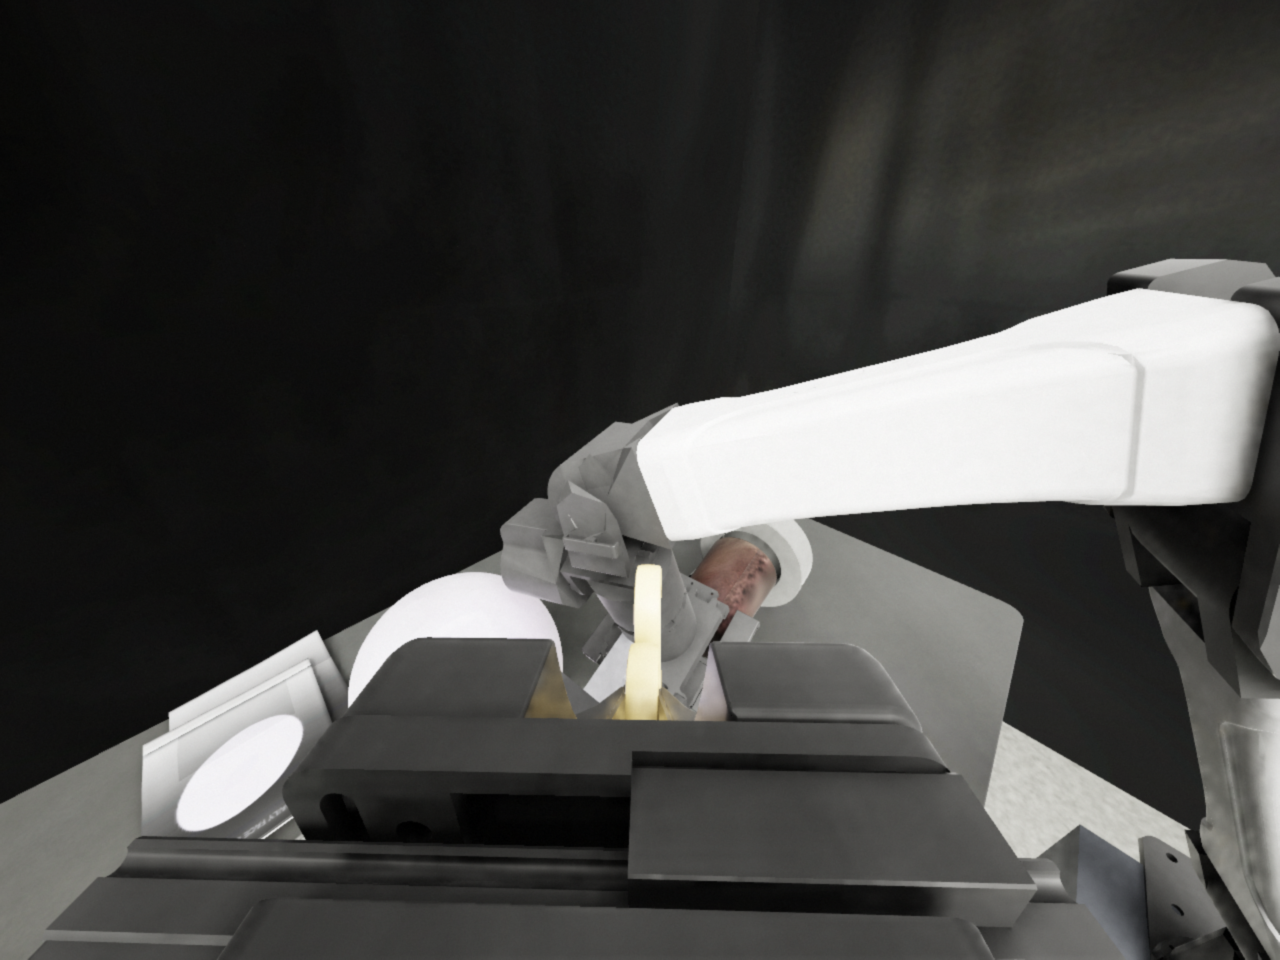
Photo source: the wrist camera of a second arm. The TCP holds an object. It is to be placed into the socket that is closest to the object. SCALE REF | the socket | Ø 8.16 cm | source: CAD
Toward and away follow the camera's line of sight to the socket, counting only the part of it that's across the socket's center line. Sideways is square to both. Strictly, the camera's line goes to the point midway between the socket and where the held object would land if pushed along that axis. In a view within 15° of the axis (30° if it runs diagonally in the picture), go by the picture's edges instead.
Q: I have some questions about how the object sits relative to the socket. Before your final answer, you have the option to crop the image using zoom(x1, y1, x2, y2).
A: zoom(700, 490, 830, 620)
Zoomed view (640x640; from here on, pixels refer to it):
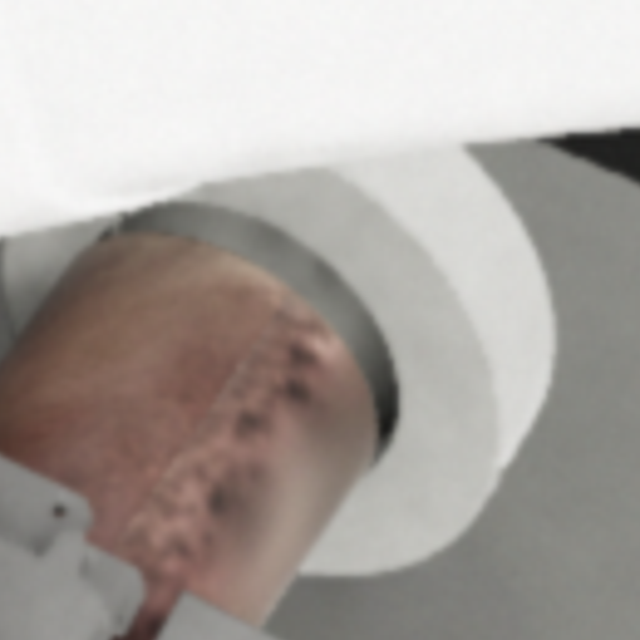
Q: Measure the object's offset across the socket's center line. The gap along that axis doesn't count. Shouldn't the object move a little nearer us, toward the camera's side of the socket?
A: No
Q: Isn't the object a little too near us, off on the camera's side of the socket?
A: Yes
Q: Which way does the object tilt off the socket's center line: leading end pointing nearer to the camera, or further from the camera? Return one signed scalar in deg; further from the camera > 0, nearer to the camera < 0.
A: -7
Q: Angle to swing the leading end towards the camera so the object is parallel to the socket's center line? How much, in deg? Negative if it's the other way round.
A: -7
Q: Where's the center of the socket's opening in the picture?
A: (230, 351)
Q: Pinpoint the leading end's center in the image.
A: (210, 368)
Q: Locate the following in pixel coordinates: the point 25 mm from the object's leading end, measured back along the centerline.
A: (162, 438)
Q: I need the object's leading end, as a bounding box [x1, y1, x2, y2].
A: [58, 228, 378, 501]
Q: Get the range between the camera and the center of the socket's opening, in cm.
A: 49.8 cm
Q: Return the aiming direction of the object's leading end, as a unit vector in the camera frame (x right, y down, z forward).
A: [0.60, -0.51, 0.61]
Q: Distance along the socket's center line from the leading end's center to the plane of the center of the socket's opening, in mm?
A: 12 mm
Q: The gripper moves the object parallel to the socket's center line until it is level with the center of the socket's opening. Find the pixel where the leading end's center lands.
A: (233, 340)
